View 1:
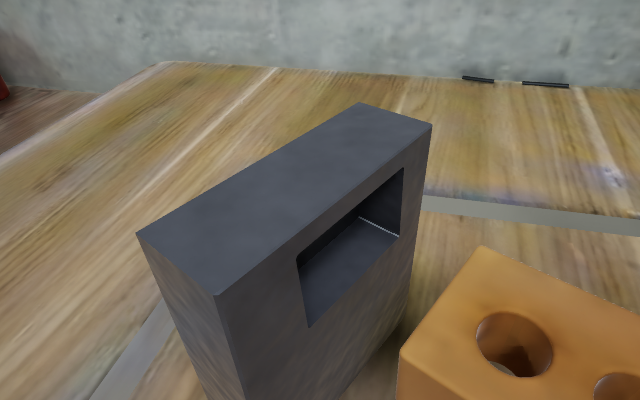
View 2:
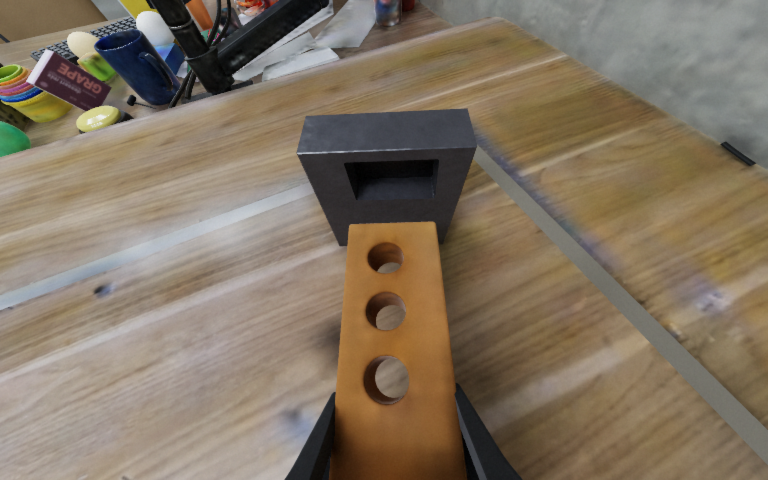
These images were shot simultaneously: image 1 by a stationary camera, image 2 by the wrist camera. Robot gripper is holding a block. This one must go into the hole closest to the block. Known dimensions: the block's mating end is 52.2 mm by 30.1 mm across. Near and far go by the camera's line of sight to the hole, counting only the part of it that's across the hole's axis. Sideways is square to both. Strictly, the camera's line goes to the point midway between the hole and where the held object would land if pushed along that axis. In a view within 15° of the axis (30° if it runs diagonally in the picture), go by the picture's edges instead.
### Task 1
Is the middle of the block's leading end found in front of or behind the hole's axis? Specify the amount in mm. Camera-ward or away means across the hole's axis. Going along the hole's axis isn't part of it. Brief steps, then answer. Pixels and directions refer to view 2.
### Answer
View 2: leading end at x=394, y=234, hole at x=393, y=182
View 1: leading end at x=437, y=318, hole at x=358, y=244
Let g be the gap along the axis, d the offset away from view 2's camera, and s the offset to the right in view 2
s ≈ 0.1 mm
In view 2 it looks 32.2 mm out along the axis: 0.74 g + 0.67 d = 32.2
In view 1 it looks 8.7 mm across the axis (down is positive): 0.65 d - 0.76 s = 8.7
Solving: g = 31.3 mm, d = 13.5 mm
Answer: behind, 13.5 mm
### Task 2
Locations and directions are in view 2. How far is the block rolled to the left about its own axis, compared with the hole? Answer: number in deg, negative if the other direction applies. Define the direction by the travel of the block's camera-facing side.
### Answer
1
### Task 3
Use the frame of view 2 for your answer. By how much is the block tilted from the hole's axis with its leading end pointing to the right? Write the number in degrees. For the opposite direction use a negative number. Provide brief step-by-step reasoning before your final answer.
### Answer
Leading end at x=394, y=234
50 mm back along its center line: x=395, y=316
If it were straight, that would be at x=395, y=316
The difference has a component of 0.3 px to the left
At about 1.89 px/mm, that's 0.3 / 1.89 = 0.2 mm
Its rear end leans asin(0.2 / 50) = 0° that way
Answer: 0
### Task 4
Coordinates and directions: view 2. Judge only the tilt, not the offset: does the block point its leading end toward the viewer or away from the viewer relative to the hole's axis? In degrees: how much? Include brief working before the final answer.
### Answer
If it were straight, the block would be seen about 60° from end-on
It's seen about 61° from end-on
Its rear end leans 61 - 60 = 1° away from the viewer, so its leading end points toward the viewer
Answer: toward, 1°
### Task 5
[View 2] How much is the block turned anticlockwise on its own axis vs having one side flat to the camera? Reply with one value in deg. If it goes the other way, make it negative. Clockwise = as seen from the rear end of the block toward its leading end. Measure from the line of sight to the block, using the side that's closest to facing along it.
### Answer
2
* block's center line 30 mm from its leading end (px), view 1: x=536, y=376
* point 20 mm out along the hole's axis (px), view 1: x=410, y=272
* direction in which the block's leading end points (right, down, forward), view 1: [-0.76, -0.38, 0.53]
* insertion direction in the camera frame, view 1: [-0.76, -0.37, 0.53]
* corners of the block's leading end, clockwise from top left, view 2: x=349, y=223, x=438, y=220, x=433, y=244, x=357, y=246
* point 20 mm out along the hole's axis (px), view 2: x=393, y=207
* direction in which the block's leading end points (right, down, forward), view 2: [0.01, -0.88, 0.47]
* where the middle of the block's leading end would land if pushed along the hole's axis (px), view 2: x=393, y=195
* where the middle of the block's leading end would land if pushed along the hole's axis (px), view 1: x=357, y=271
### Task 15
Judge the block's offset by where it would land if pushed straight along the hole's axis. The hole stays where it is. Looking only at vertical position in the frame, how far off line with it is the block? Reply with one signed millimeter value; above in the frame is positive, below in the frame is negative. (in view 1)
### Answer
-8.3 mm
